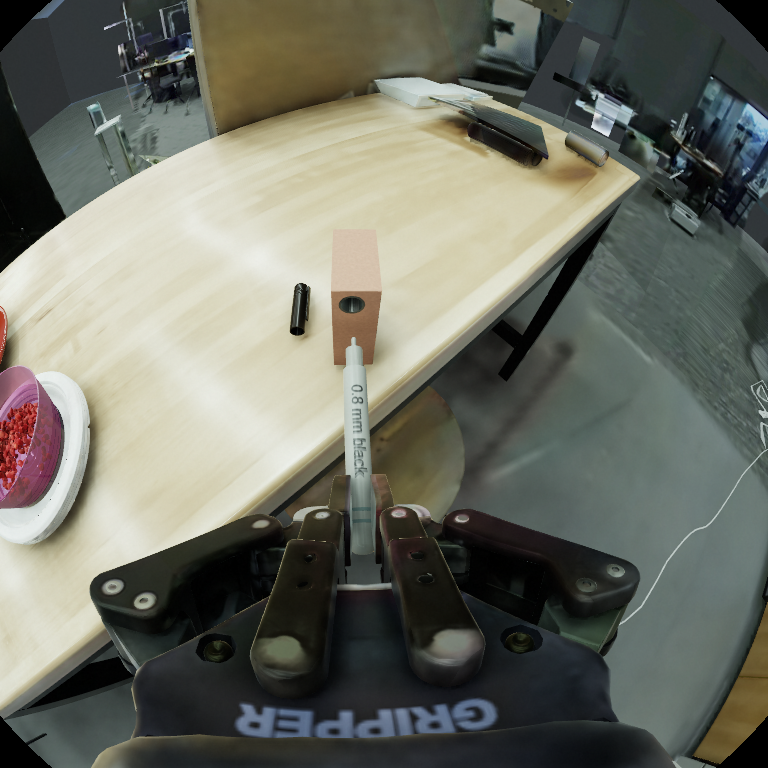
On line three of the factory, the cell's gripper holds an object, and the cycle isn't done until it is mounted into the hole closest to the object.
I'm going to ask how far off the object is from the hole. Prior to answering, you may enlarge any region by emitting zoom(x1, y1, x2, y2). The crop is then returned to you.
zoom(260, 260, 420, 420)
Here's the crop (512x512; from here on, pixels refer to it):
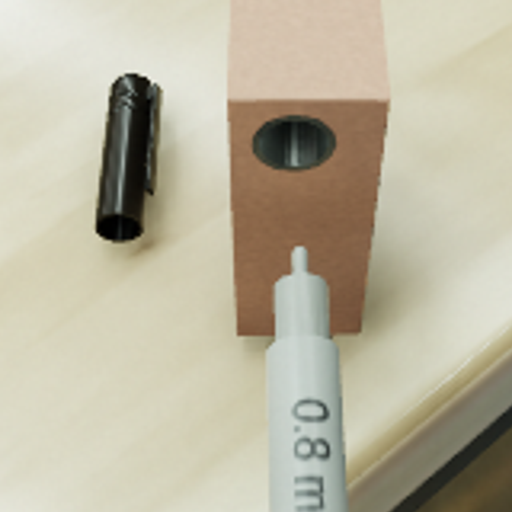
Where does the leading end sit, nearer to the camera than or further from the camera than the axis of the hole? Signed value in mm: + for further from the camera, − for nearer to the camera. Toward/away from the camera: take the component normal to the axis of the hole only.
-2.0
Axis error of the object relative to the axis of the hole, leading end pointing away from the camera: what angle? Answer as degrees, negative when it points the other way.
-0.3
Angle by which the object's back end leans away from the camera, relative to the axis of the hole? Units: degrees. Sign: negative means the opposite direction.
0.3
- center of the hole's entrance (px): (294, 144)
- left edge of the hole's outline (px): (259, 145)
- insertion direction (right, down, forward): [-0.07, -0.87, 0.48]
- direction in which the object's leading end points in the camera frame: [-0.07, -0.88, 0.47]
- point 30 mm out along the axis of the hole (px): (298, 278)
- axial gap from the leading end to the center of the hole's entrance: 25.1 mm
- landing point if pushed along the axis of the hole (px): (296, 136)
